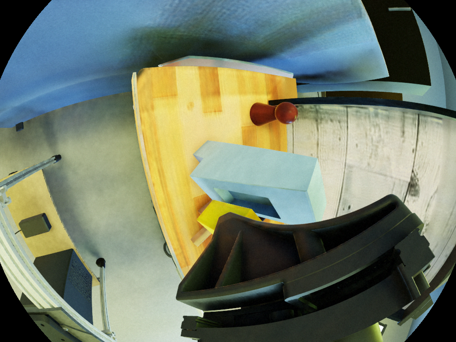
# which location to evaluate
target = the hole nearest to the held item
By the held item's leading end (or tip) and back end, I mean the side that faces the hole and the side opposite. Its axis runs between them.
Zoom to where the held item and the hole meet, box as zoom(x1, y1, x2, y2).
zoom(180, 140, 320, 280)
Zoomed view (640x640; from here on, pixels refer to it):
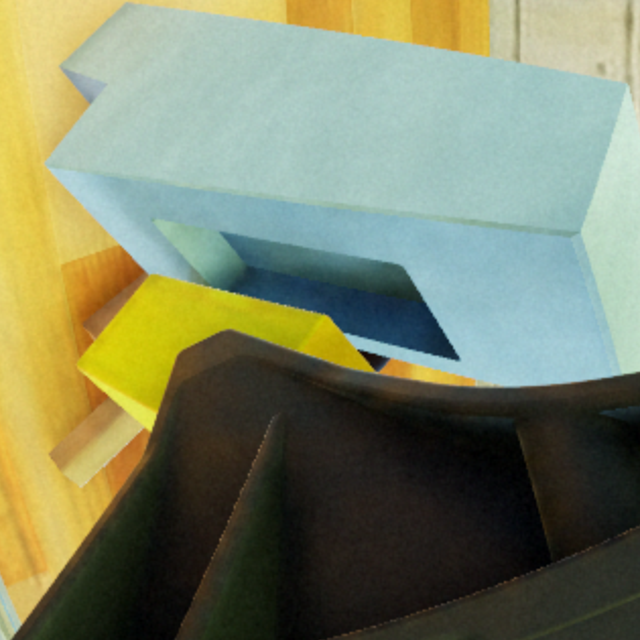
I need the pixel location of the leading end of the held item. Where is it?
[266, 333]
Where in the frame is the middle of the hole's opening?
[295, 287]
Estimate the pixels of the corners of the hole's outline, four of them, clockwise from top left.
[148, 217], [402, 264], [462, 362], [224, 300]
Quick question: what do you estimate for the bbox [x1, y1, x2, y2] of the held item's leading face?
[151, 270, 407, 405]
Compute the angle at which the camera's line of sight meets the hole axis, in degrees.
70 deg
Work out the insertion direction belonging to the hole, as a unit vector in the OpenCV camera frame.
[0.52, -0.74, 0.44]
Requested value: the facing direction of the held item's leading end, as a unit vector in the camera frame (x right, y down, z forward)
[0.59, -0.69, 0.41]
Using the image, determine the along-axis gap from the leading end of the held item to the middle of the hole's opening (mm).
7.4 mm
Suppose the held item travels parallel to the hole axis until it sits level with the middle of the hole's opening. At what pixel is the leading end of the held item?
[284, 303]
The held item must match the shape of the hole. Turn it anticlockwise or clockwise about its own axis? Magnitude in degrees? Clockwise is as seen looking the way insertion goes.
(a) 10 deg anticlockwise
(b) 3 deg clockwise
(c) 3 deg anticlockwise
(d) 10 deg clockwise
d
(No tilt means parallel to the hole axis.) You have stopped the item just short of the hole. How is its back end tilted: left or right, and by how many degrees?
Left, 5°
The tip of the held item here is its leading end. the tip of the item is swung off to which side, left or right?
right
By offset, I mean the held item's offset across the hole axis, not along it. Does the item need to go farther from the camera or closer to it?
Closer to the camera, by 12.0 mm.
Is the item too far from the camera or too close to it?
Too far from the camera, by 12.0 mm.
